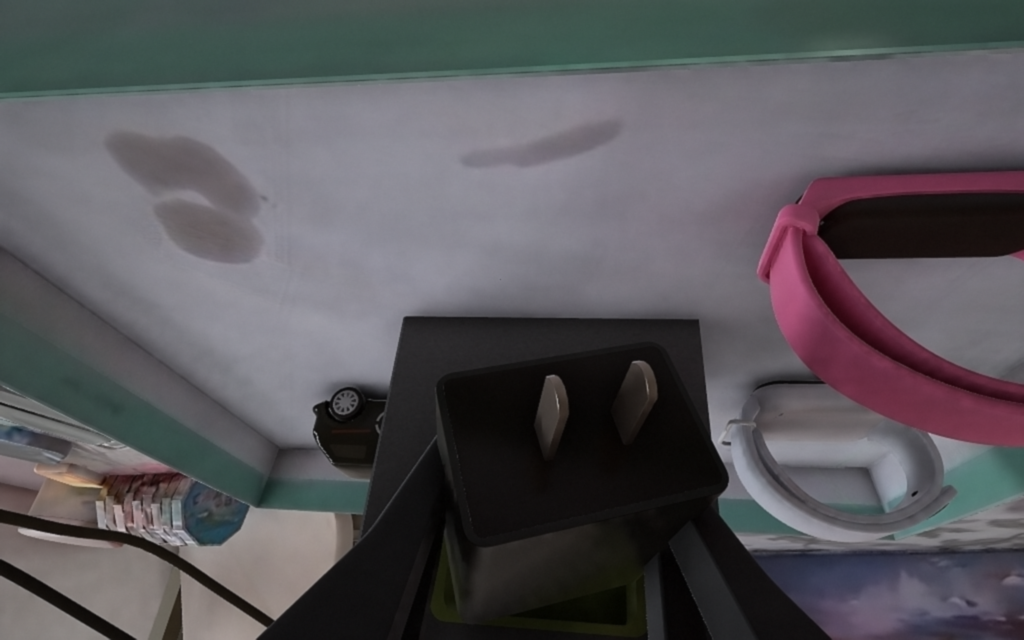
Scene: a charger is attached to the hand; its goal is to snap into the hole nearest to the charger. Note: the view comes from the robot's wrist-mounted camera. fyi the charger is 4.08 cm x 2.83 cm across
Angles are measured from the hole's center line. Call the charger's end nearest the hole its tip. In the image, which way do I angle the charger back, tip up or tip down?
Tip up
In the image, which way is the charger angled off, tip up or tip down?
Tip down
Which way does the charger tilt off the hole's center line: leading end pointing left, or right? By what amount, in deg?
11 deg left
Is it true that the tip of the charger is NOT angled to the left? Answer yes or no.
no
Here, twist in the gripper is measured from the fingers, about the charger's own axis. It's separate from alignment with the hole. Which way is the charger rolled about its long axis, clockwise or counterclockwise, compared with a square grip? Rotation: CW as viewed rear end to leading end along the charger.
Counterclockwise
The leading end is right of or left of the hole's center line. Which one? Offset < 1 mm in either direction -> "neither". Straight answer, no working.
neither
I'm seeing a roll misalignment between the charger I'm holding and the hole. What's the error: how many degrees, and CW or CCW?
19° CCW
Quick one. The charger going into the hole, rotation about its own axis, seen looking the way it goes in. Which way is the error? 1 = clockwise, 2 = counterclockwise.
2
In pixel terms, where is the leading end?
(537, 536)
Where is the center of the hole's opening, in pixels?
(541, 544)
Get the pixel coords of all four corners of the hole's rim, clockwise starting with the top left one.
(458, 474), (633, 483), (637, 626), (441, 610)
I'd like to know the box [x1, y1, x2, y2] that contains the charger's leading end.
[437, 461, 643, 628]
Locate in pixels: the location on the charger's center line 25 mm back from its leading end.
(553, 494)
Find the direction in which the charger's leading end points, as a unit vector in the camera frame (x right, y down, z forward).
[-0.09, 0.62, 0.78]
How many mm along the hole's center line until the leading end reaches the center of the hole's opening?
Can't tell exactly from nearly end-on: about 0 to 10 mm. A look from the side would help.
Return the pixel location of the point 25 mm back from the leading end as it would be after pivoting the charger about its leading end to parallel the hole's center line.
(529, 511)
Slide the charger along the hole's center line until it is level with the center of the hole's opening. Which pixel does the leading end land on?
(539, 542)
